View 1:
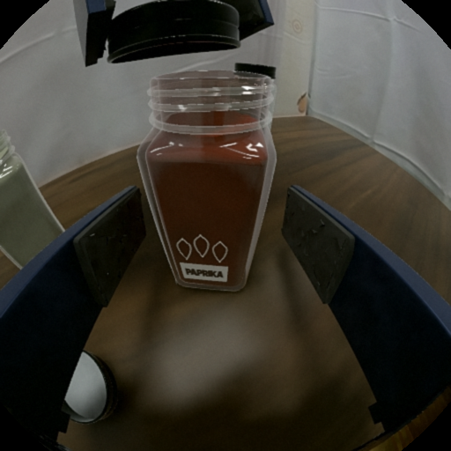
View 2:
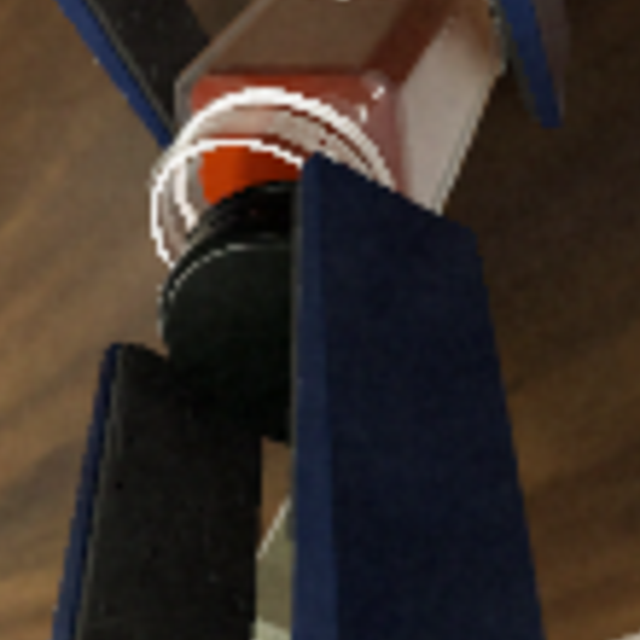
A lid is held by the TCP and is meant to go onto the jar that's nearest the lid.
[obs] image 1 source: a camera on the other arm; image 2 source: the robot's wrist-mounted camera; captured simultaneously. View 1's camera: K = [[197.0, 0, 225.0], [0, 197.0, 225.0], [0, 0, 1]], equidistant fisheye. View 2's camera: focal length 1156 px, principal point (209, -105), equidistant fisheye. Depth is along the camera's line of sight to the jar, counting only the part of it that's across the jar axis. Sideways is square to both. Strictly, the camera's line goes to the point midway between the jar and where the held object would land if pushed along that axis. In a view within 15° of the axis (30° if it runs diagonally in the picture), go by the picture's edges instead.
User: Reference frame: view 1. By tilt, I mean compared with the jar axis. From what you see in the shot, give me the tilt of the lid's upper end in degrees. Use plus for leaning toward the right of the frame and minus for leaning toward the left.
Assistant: -2°

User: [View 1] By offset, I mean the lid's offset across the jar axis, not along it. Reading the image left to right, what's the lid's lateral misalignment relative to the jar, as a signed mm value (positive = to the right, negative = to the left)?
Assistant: -11.1 mm

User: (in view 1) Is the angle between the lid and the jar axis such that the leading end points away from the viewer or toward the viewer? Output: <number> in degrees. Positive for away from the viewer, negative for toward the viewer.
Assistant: -2

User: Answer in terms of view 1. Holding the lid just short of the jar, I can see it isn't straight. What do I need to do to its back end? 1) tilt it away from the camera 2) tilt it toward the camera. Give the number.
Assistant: 2

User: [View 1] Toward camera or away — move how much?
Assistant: 7.0 mm toward the camera.

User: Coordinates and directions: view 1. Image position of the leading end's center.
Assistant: (173, 51)

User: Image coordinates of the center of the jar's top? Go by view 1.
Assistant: (211, 72)

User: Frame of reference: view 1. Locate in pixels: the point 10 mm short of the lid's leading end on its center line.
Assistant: (172, 23)

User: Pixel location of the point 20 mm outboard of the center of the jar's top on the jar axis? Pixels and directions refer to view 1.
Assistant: (212, 11)

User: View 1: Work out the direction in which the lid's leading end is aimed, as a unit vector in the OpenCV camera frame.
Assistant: [0.00, 0.69, 0.72]

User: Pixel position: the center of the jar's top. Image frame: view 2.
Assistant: (253, 237)

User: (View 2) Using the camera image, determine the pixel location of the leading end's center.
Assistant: (316, 296)

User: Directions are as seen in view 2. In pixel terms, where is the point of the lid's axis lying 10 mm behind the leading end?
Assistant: (296, 339)

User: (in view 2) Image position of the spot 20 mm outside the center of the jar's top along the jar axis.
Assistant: (201, 312)

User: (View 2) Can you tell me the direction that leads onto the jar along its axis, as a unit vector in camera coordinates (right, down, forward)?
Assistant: [0.39, -0.28, 0.88]

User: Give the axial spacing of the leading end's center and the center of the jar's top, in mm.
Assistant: 8.0

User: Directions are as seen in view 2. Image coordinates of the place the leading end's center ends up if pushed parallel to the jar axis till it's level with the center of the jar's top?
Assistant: (333, 266)

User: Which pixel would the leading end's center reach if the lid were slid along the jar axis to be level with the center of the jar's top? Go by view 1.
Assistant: (174, 73)

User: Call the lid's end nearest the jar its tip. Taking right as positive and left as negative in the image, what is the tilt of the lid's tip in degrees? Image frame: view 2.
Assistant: -3°

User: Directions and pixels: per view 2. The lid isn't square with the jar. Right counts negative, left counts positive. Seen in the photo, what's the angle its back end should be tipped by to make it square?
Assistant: 3°

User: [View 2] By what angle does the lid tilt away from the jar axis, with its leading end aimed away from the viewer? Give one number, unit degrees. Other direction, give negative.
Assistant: 0

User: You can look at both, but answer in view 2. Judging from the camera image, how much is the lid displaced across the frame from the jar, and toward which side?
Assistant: 12.7 mm toward the right
